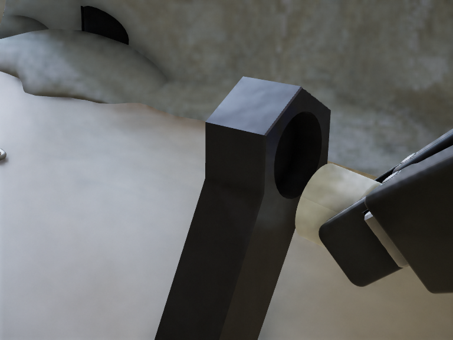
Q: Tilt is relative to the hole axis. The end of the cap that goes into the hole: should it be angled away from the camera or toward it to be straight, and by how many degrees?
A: Away from the camera, 2°
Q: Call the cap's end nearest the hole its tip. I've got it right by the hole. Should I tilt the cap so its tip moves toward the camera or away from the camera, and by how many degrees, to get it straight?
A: Tip away from the camera, 2°
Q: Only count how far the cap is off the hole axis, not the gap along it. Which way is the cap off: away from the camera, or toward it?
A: away
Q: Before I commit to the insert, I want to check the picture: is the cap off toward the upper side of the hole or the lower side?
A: It's off toward the lower side in the picture.
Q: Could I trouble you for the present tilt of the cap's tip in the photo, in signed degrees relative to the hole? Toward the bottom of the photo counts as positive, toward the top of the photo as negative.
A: -8°
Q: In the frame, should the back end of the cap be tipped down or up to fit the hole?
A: up
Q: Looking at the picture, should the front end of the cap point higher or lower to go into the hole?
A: lower
